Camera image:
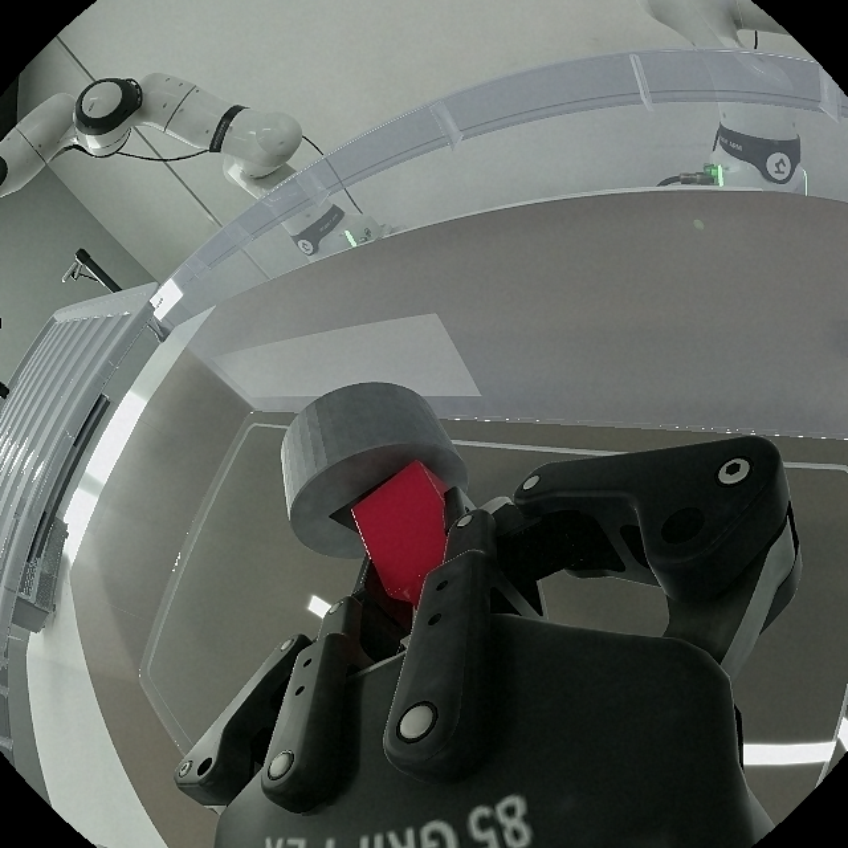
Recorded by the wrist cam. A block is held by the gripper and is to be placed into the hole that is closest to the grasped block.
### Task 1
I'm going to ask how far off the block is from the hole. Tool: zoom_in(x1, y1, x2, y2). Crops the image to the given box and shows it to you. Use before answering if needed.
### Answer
zoom_in(260, 360, 540, 640)
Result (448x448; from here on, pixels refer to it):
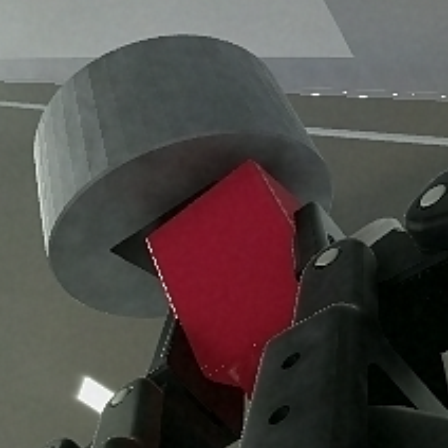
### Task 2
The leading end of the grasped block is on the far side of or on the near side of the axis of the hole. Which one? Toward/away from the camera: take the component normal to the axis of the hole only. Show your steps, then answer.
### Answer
Leading end at (231, 224), hole at (197, 241)
Gap along the axis ≈ 4.0 mm
Pushed straight in, it lands at (226, 212)
Its miss has a component of 17.6 px to the near side
Scale that way ≈ 2.23 px/mm
Offset = 17.6 / 2.23 = 7.9 mm
Answer: Near side
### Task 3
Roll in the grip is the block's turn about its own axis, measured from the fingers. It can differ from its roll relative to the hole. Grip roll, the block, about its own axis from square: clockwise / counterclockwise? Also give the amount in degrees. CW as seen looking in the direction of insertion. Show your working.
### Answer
Across its leading end, its midline runs from (182, 260) to (282, 186)
Square in the fingers, that would run from (182, 260) to (282, 185)
So it's rolled about 0°
Answer: 0 deg
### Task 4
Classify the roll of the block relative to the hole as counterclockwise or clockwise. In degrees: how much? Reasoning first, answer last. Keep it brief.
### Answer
Across its leading end, its midline runs from (182, 260) to (282, 186)
Matched to the hole, that would run from (181, 260) to (283, 186)
So it's rolled about 1° counterclockwise
Answer: 1 deg counterclockwise
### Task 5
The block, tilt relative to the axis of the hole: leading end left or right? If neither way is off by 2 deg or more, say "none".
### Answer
Left
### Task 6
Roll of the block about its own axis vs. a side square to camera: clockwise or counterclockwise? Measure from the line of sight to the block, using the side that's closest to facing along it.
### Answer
Counterclockwise
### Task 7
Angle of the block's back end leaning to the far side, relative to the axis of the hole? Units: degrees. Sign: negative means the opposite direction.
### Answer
-1
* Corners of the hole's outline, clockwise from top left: (107, 250), (215, 179), (278, 231), (182, 290)
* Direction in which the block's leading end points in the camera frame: [-0.40, -0.61, 0.68]
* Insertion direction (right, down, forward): [-0.34, -0.64, 0.69]
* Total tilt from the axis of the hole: 4 deg
